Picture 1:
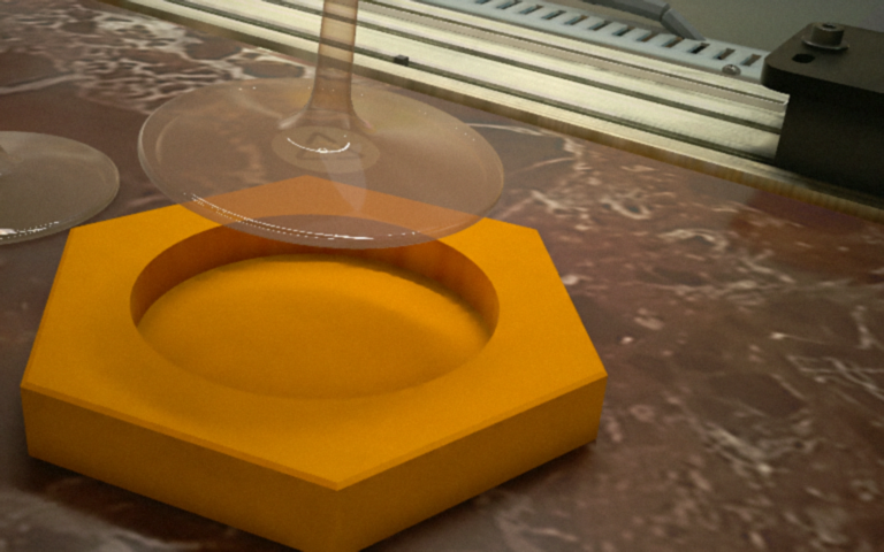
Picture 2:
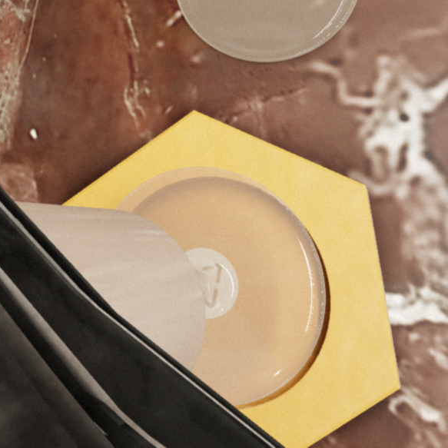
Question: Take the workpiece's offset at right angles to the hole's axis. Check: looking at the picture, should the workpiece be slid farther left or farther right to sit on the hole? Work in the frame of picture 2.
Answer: Farther left
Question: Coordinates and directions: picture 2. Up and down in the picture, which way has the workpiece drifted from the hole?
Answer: Up
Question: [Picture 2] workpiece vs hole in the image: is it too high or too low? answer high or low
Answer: high
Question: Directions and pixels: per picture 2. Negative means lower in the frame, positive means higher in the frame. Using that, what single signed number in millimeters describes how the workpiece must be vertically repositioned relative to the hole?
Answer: -1.0 mm
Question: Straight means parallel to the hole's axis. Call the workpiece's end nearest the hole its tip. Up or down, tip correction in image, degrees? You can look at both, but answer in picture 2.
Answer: Down 4.6°
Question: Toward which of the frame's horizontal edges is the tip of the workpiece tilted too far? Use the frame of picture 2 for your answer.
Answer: Toward the top edge
